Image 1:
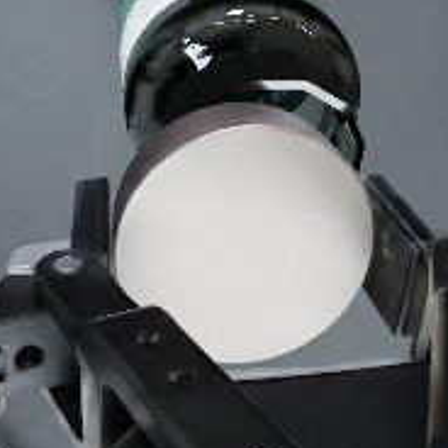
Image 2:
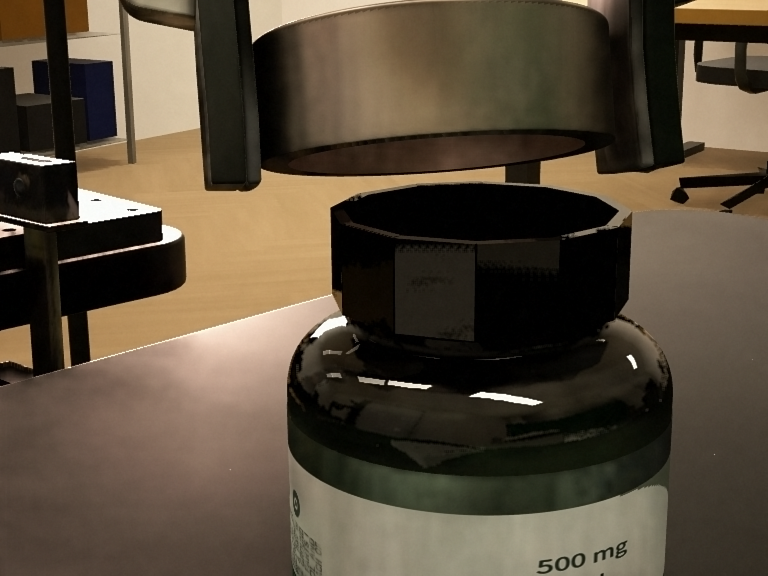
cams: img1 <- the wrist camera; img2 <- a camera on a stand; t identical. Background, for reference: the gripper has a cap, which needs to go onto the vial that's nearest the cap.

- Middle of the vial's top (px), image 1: x=266, y=169
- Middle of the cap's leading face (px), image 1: x=233, y=219
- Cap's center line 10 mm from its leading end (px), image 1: x=241, y=237
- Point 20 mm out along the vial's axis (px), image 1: x=284, y=225
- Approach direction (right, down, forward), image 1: [-0.02, -0.48, 0.88]
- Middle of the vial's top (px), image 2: x=479, y=208
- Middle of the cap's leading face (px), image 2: x=436, y=156
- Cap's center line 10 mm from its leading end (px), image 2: x=431, y=90
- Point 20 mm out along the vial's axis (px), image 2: x=481, y=83
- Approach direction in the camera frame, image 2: [0.01, 0.96, 0.27]
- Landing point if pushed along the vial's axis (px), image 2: x=435, y=219
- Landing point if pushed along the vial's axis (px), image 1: x=227, y=192
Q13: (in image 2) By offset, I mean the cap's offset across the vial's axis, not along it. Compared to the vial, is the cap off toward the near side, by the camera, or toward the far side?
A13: Toward the near side, 8.1 mm.
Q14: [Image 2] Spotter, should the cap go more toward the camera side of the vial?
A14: No
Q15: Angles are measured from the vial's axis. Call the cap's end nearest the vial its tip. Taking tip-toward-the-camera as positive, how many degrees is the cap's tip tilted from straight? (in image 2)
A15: 16 degrees
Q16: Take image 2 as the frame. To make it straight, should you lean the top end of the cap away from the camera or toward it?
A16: toward
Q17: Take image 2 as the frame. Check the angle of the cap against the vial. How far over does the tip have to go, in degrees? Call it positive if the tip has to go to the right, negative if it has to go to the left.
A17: -4°
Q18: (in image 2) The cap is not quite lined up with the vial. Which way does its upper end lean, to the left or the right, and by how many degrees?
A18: To the left, 4°
